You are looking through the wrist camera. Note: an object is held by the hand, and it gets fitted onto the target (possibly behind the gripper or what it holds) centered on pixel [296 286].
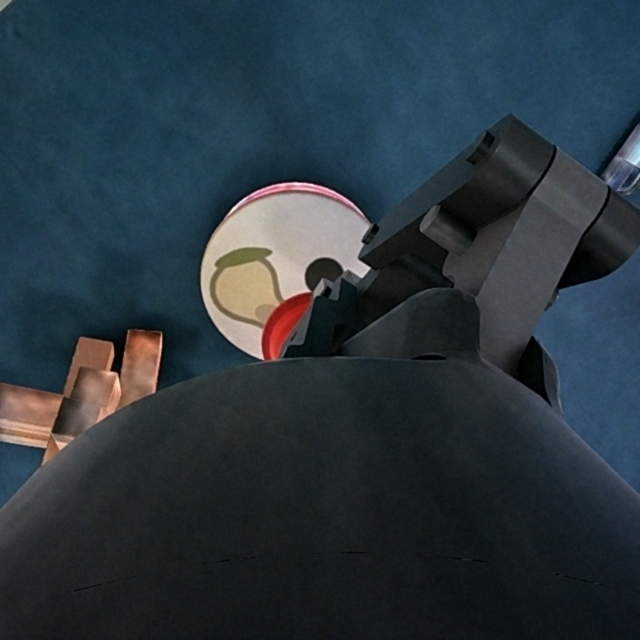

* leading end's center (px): (312,340)
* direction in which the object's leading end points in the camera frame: [-0.16, -0.32, 0.93]
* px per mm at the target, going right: 2.7
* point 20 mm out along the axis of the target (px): (296,311)
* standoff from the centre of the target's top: 34.5 mm
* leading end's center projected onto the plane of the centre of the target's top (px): (309,294)
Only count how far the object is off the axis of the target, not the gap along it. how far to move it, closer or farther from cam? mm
closer, 3.6 mm
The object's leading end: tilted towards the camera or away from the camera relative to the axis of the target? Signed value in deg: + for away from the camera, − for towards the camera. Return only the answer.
+9
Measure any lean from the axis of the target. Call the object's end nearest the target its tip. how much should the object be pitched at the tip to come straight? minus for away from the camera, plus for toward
+9°
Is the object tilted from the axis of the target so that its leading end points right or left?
left
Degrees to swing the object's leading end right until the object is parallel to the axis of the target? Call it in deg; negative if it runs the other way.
+7
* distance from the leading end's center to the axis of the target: 6.0 mm
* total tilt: 11°
